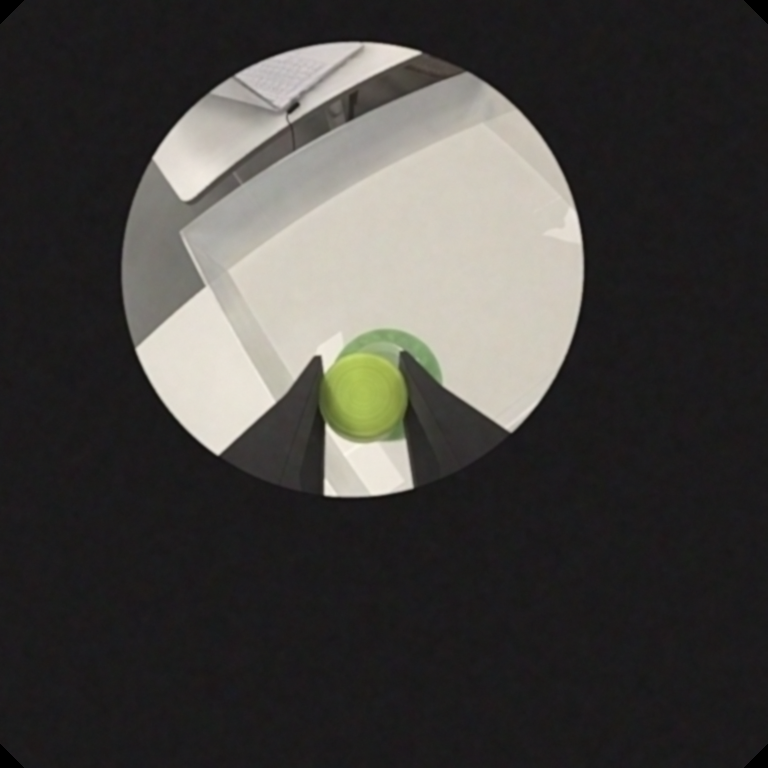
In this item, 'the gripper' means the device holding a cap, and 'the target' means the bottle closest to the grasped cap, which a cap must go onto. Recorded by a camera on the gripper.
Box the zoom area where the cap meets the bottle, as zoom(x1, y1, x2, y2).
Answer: zoom(270, 290, 470, 490)
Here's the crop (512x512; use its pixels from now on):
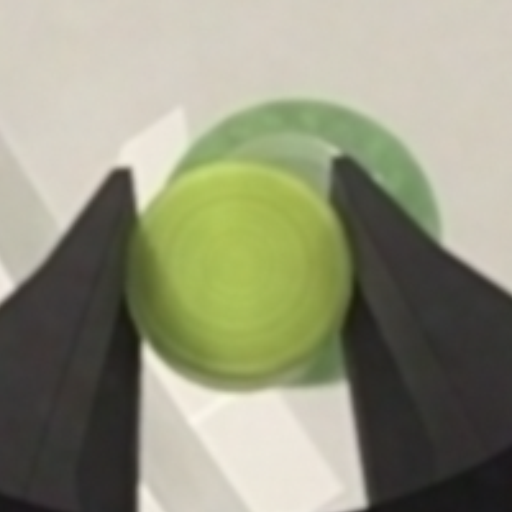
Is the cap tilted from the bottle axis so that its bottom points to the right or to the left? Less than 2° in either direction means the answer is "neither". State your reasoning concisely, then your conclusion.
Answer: Bottom at (239, 286)
10 mm back along its center line: (238, 267)
If it were straight, that would be at (229, 281)
The difference has a component of 8.4 px to the right
At about 7.7 px/mm, that's 8.4 / 7.7 = 1.1 mm
Its back end leans asin(1.1 / 10) = 6° that way, so its bottom points to the left
=> left
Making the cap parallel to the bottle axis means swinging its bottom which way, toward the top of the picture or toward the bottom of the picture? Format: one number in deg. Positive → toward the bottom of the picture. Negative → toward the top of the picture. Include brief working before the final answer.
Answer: Bottom at (239, 286)
10 mm back along its center line: (238, 267)
If it were straight, that would be at (229, 281)
The difference has a component of 13.8 px toward the top of the picture
At about 7.75 px/mm, that's 13.8 / 7.75 = 1.8 mm
Its back end leans asin(1.8 / 10) = 10° that way, so its bottom points toward the bottom of the picture
=> -10
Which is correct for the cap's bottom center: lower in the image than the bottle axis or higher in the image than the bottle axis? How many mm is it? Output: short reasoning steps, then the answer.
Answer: Bottom at (239, 286), bottle at (279, 210)
Gap along the axis ≈ 19.3 mm
Pushed straight on, it lands at (254, 294)
Its miss has a component of 83.9 px toward the bottom of the picture
Scale that way ≈ 6.21 px/mm
Offset = 83.9 / 6.21 = 13.5 mm
=> 13.5 mm lower
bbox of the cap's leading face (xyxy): [131, 184, 347, 394]
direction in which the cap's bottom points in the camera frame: [-0.04, 0.29, 0.96]
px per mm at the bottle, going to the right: 6.2
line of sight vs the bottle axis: 10°
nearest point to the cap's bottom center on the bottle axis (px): (268, 190)
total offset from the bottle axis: 14.1 mm
